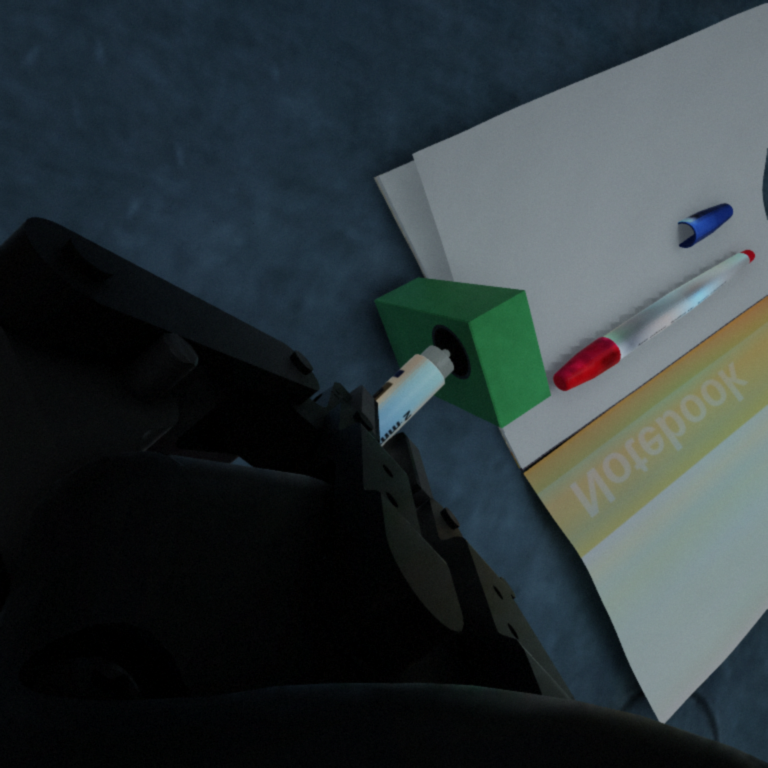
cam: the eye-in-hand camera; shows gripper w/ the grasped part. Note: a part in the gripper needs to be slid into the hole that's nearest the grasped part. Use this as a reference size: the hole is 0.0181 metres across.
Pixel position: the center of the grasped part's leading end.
x=448, y=351
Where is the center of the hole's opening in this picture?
x=450, y=352
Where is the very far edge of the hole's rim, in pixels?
x=441, y=357
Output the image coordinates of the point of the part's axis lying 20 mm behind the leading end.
x=405, y=393
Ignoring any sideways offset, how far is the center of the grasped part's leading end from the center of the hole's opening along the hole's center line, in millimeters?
4 mm
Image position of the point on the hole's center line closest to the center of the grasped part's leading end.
x=441, y=358
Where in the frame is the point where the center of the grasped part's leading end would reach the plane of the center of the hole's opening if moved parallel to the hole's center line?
x=458, y=345
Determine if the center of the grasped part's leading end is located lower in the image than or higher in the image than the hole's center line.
Higher
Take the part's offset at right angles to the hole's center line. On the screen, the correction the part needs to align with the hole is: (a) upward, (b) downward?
(b) downward
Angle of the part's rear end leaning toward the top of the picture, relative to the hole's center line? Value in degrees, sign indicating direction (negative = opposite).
-13
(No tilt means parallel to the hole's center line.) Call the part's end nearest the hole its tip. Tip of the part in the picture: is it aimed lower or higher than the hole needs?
higher
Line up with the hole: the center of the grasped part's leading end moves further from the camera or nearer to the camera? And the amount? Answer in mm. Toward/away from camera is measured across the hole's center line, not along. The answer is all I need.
8 mm further
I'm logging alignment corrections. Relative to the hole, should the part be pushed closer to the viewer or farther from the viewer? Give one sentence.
It should be pushed farther from the viewer.
